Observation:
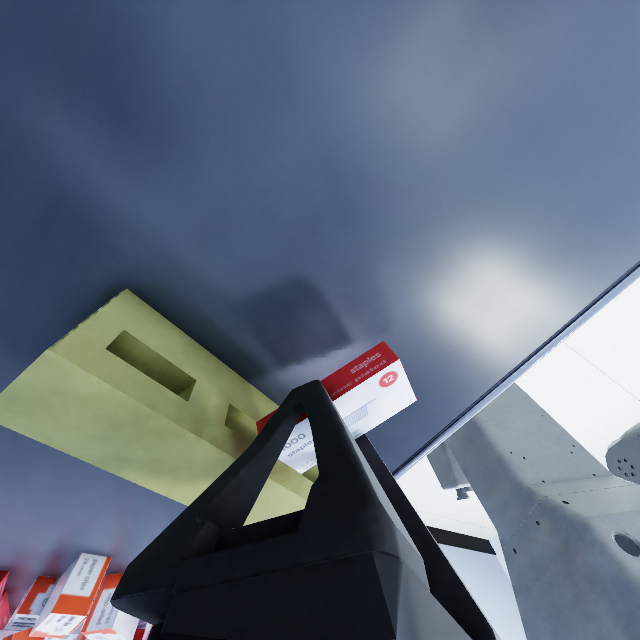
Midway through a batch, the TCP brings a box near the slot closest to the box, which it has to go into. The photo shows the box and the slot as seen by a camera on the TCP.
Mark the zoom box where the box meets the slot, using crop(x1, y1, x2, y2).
crop(190, 330, 460, 600)
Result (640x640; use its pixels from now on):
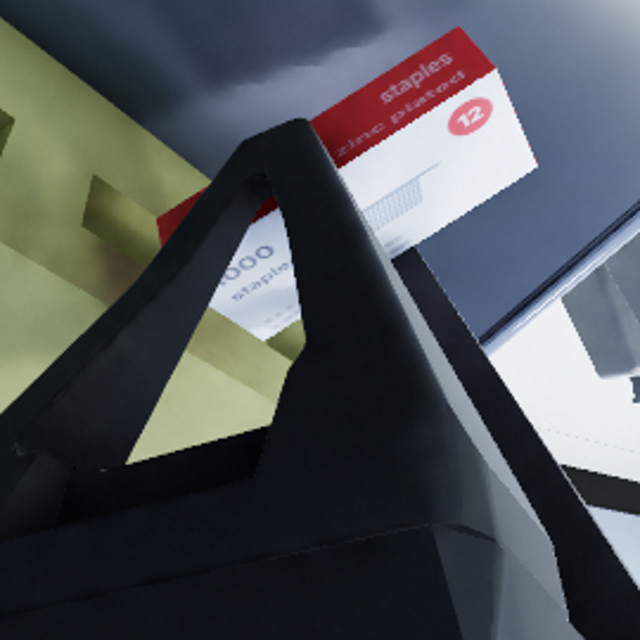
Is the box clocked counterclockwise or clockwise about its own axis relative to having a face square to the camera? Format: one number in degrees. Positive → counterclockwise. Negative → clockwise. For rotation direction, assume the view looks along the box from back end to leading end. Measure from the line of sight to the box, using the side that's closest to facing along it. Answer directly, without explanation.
-33.4
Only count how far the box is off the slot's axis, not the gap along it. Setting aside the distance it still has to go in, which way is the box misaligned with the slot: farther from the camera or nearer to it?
Nearer
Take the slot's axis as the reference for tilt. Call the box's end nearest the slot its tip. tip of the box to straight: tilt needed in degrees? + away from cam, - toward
+12.8°
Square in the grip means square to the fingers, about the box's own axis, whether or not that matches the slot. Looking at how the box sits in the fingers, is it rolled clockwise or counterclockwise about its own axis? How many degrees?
counterclockwise, 15.2°
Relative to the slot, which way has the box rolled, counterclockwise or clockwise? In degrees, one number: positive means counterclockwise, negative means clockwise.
+10.9
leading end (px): [211, 283]
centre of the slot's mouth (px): [151, 241]
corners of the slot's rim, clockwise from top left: [93, 173], [209, 254], [208, 307], [80, 225]
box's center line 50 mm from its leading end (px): [425, 146]
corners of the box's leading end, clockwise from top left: [154, 218], [247, 286], [263, 342], [165, 279]
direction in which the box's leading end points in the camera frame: [-0.84, 0.54, 0.00]
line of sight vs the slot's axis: 54.7°
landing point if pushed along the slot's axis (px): [166, 311]
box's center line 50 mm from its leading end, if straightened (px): [422, 153]
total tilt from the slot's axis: 12.8°
